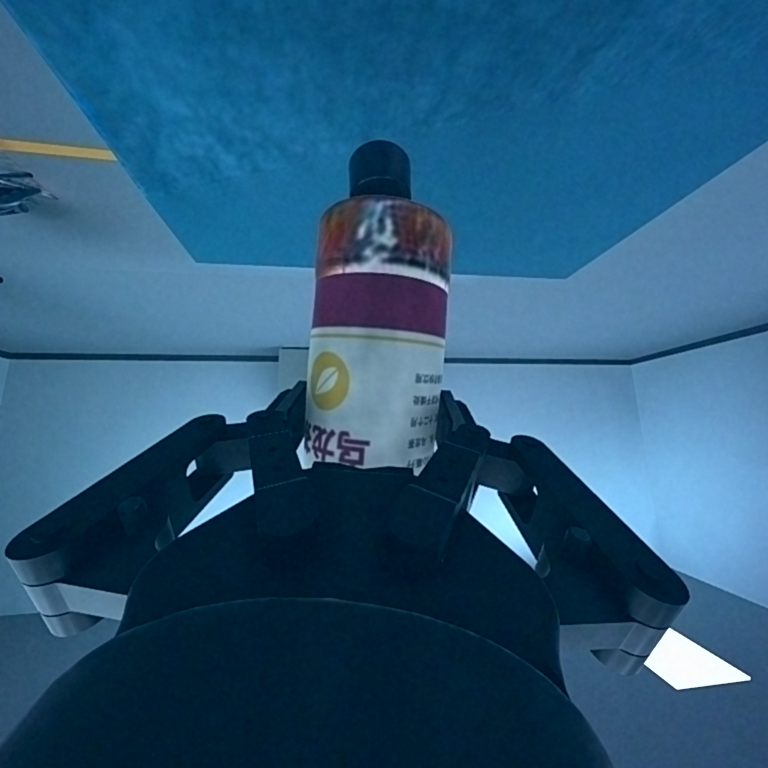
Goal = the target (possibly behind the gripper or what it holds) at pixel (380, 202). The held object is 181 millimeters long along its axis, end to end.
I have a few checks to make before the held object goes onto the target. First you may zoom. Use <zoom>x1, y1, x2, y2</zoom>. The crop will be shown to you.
<zoom>220, 160, 550, 490</zoom>
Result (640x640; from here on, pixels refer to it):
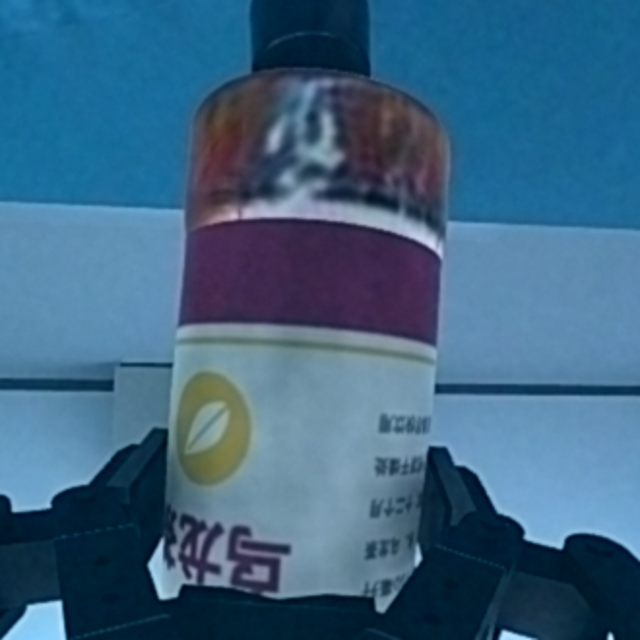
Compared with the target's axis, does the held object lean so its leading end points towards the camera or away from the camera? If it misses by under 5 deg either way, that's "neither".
Towards
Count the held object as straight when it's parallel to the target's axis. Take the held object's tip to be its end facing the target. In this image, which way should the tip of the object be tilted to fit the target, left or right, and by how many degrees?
Left, 6 degrees
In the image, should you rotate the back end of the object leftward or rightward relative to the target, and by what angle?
Rightward, 6°
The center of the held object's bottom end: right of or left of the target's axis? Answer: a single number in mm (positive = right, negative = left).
2
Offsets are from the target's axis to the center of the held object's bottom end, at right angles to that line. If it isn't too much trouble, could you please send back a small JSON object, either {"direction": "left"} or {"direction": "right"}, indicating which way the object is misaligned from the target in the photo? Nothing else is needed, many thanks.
{"direction": "right"}
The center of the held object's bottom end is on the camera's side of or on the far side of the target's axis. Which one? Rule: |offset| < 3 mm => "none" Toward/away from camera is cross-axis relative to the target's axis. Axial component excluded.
none
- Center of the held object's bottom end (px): (321, 131)
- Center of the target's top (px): (311, 83)
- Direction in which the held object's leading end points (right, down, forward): [0.08, -0.99, -0.06]
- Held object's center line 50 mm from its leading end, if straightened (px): (325, 323)
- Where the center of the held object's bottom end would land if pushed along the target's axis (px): (320, 82)
